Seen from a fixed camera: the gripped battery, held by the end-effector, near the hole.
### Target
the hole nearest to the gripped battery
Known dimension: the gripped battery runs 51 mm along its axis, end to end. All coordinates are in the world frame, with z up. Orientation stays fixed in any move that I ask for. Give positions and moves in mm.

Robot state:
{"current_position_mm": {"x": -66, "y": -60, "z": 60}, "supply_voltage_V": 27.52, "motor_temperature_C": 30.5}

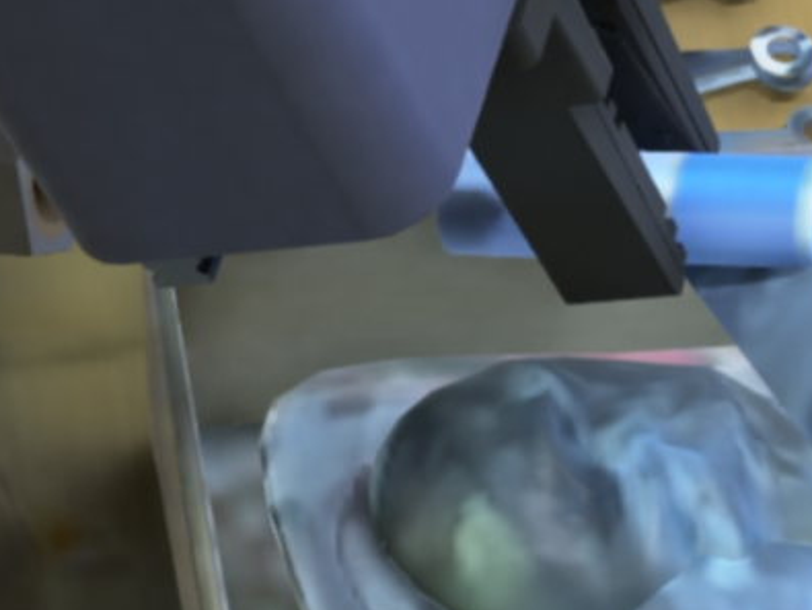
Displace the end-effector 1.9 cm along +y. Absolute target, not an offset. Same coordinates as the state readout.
{"x": -66, "y": -41, "z": 60}
